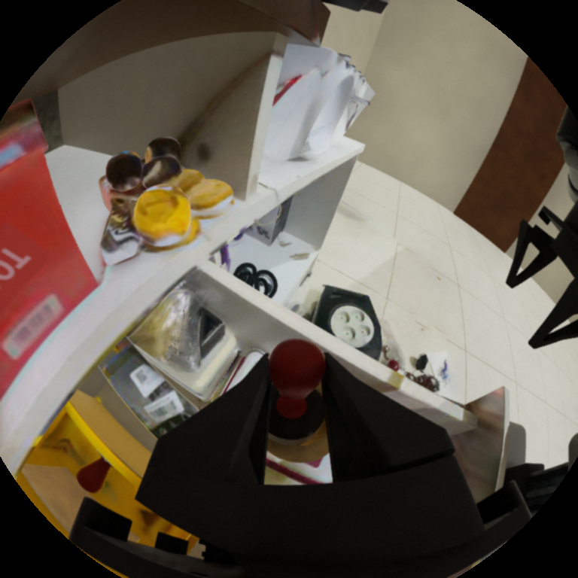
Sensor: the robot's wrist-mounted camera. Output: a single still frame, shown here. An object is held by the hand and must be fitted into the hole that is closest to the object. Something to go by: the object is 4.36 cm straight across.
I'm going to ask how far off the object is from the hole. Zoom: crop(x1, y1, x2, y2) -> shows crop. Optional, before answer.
crop(210, 320, 390, 500)
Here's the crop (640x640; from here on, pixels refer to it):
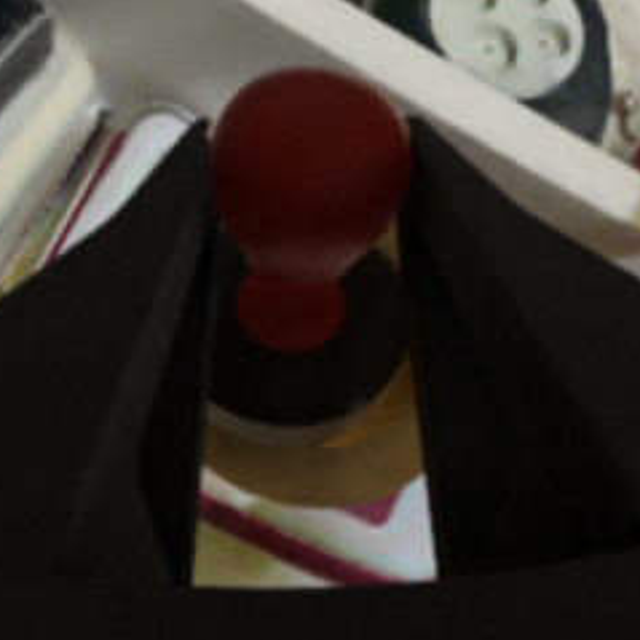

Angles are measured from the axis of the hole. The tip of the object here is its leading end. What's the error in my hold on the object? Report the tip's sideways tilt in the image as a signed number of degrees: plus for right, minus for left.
9°

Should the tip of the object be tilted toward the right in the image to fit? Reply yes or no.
no

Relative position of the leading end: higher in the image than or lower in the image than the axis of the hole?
lower

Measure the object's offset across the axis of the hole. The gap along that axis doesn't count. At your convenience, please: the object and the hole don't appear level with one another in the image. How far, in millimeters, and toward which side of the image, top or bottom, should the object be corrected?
Toward the top, 2.5 mm

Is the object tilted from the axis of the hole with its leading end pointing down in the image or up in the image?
down

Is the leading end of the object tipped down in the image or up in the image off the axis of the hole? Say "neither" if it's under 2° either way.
down

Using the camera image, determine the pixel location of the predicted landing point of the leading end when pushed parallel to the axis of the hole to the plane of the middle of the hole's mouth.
[276, 347]

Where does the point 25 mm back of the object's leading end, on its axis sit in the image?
[293, 282]

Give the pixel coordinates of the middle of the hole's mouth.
[325, 336]

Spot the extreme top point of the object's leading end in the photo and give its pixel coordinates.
[284, 244]

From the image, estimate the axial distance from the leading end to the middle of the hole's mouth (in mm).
8.9

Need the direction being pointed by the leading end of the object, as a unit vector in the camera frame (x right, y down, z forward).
[-0.05, 0.82, 0.58]

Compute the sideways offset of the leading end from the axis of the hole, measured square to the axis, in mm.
10.5
